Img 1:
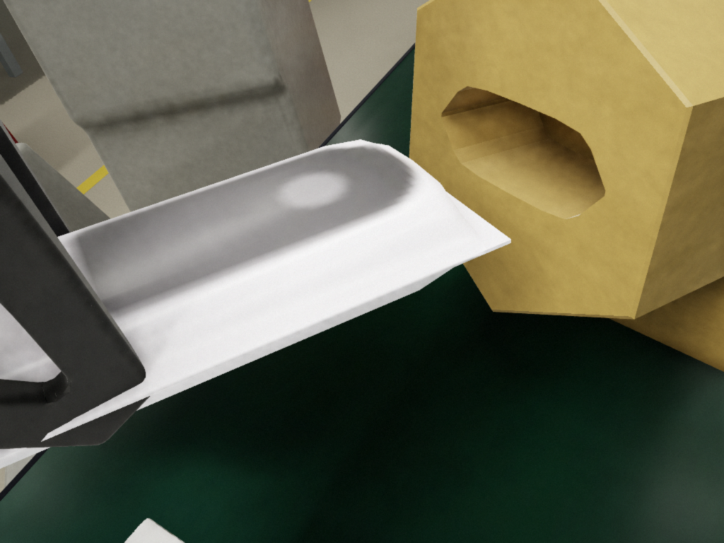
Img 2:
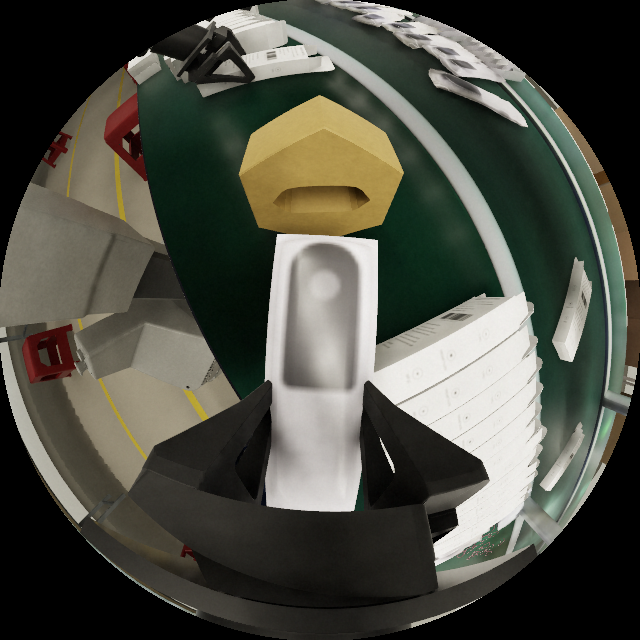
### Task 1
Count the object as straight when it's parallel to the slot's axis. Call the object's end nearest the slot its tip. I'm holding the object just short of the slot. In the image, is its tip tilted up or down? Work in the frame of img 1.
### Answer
Up
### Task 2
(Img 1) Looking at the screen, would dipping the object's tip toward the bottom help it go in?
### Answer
Yes
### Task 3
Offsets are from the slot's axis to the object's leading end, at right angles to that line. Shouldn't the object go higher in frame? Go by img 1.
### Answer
Yes
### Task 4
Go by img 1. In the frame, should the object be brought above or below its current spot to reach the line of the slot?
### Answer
Above
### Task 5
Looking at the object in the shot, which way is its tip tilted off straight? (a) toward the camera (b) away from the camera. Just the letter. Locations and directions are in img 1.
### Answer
a
